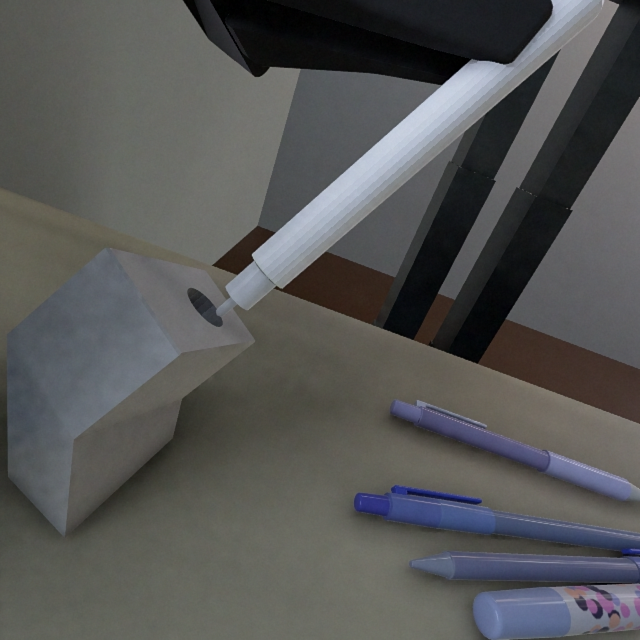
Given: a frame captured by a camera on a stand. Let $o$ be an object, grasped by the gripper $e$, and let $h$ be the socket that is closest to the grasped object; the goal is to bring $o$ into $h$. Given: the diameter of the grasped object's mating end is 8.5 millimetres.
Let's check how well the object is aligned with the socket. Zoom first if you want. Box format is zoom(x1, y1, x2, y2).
zoom(170, 240, 320, 390)
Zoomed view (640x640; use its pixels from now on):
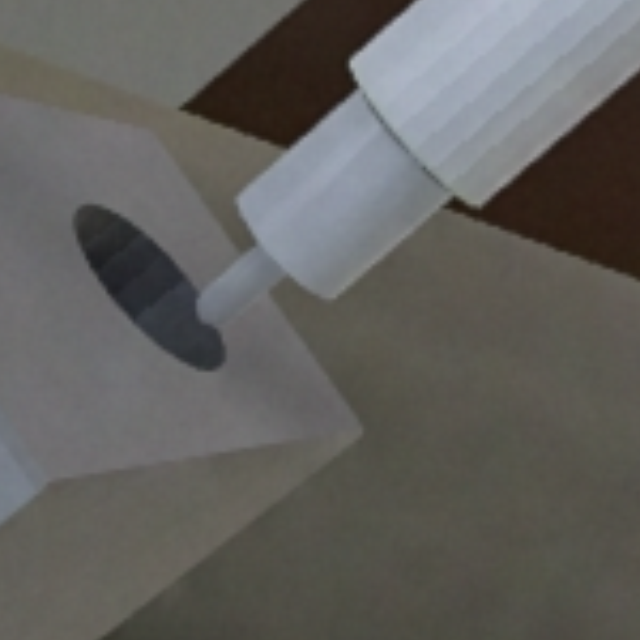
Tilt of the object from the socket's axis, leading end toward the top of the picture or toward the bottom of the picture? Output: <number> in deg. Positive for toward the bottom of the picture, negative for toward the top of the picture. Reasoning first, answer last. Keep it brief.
Leading end at [202, 320]
20 mm back along its center line: [441, 111]
If it were straight, that would be at [448, 122]
The difference has a component of 13.1 px toward the top of the picture
At about 16.63 px/mm, that's 13.1 / 16.63 = 0.8 mm
Its back end leans asin(0.8 / 20) = 2° that way, so its leading end points toward the bottom of the picture
Answer: +2
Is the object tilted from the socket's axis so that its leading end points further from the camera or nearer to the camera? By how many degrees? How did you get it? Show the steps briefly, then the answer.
If it were straight, the object would be seen about 71° from end-on
It's seen about 72° from end-on
Its back end leans 72 - 71 = 1° further from the camera, so its leading end points nearer to the camera
Answer: nearer, 1°
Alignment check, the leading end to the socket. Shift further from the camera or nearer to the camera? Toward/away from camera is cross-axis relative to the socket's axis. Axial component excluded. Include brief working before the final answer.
Leading end at [202, 320], socket at [151, 287]
Gap along the axis ≈ 1.8 mm
Pushed straight in, it lands at [180, 338]
Its miss has a component of 11.5 px nearer to the camera
Scale that way ≈ 5.46 px/mm
Offset = 11.5 / 5.46 = 2.1 mm
Answer: further
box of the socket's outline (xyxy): [74, 203, 224, 371]
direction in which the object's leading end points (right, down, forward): [-0.76, 0.63, 0.14]
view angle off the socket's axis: 70°
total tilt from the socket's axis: 3°
